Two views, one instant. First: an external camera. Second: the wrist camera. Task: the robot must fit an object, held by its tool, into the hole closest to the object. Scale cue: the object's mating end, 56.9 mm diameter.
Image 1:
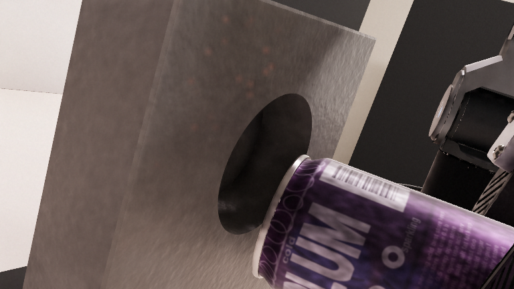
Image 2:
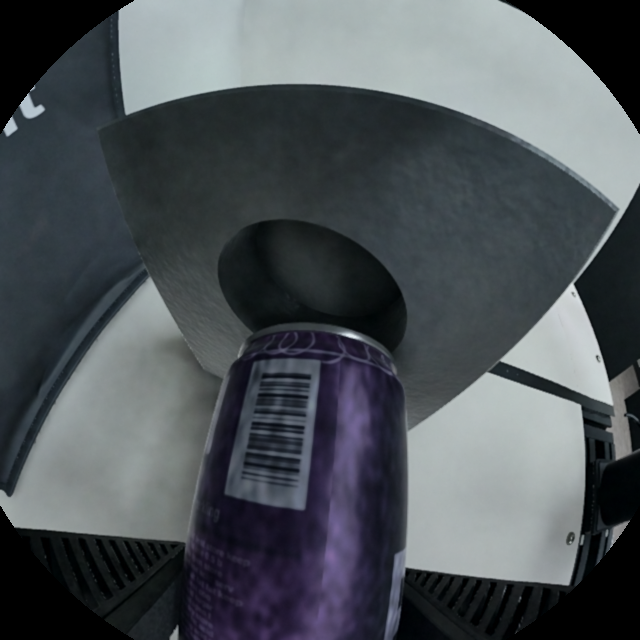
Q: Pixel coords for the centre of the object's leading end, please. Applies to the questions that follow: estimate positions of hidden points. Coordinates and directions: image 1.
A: (279, 214)
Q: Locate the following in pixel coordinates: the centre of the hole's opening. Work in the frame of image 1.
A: (269, 165)
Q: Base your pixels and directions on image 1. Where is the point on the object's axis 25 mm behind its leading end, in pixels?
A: (337, 238)
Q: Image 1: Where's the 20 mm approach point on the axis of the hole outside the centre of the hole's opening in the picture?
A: (312, 188)
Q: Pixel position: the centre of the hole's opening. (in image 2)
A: (303, 311)
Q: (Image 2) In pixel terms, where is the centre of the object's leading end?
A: (316, 369)
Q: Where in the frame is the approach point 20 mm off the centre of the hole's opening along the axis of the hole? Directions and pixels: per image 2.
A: (276, 367)
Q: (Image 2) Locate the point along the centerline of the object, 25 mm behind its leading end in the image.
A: (308, 442)
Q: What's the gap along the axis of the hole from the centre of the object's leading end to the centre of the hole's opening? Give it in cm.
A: 0.7 cm
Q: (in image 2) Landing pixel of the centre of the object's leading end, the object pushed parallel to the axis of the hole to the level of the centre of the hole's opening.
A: (323, 352)
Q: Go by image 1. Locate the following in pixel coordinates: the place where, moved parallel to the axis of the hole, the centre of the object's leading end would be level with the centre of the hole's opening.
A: (264, 206)
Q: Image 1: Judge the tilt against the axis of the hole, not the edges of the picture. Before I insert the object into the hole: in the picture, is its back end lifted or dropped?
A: Lifted
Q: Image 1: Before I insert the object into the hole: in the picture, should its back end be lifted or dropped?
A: Dropped
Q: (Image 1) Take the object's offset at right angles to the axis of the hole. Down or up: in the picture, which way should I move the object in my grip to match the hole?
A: up
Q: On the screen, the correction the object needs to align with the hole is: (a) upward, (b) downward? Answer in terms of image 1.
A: (a) upward
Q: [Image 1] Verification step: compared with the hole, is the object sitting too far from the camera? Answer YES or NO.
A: YES
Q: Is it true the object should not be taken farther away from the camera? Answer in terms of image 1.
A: Yes
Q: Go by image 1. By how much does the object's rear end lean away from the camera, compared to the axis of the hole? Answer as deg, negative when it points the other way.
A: 12
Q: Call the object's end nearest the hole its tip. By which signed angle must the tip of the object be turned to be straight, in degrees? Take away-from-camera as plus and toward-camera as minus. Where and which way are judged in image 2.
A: -4°
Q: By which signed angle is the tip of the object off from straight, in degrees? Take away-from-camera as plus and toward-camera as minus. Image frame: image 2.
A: +4°
